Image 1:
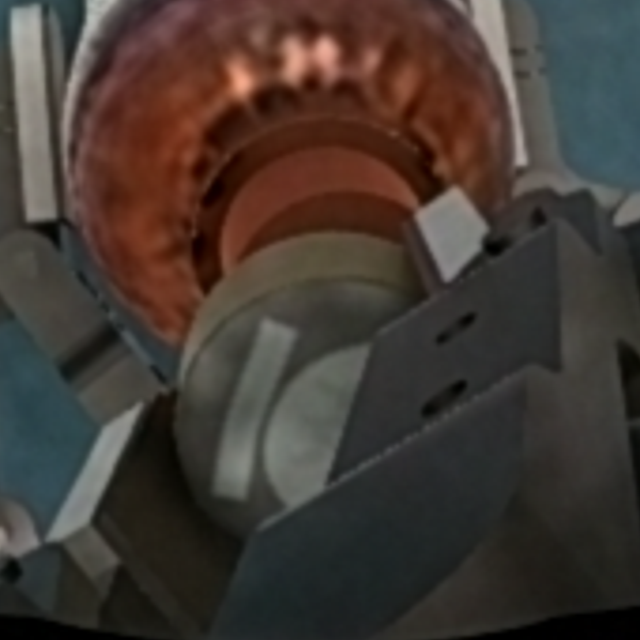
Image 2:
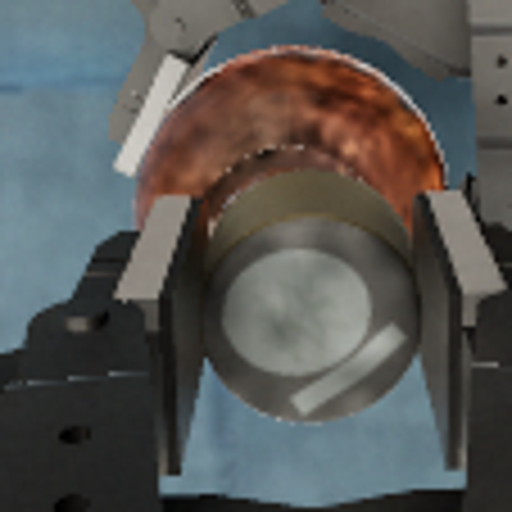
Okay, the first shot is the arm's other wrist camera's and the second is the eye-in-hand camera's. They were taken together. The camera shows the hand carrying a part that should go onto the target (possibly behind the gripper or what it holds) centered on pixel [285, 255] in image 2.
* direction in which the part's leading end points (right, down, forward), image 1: [-0.05, -0.02, 1.00]
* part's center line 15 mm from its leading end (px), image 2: (311, 314)
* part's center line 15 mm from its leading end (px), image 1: (337, 427)
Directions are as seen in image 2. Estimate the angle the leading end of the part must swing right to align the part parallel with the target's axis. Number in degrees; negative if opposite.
1
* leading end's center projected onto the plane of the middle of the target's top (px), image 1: (317, 319)
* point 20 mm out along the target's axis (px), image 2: (282, 281)
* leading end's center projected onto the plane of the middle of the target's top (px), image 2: (310, 252)
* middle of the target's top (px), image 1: (342, 297)
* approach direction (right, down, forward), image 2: [-0.02, -0.01, 1.00]
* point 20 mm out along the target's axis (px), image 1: (370, 374)
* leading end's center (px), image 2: (310, 270)
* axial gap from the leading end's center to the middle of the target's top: 15.3 mm
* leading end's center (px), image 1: (335, 379)
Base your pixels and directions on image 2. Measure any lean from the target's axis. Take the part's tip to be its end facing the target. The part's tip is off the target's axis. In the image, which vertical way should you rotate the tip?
Down
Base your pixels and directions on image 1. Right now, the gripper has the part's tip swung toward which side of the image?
Right
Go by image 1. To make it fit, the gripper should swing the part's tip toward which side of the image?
Left
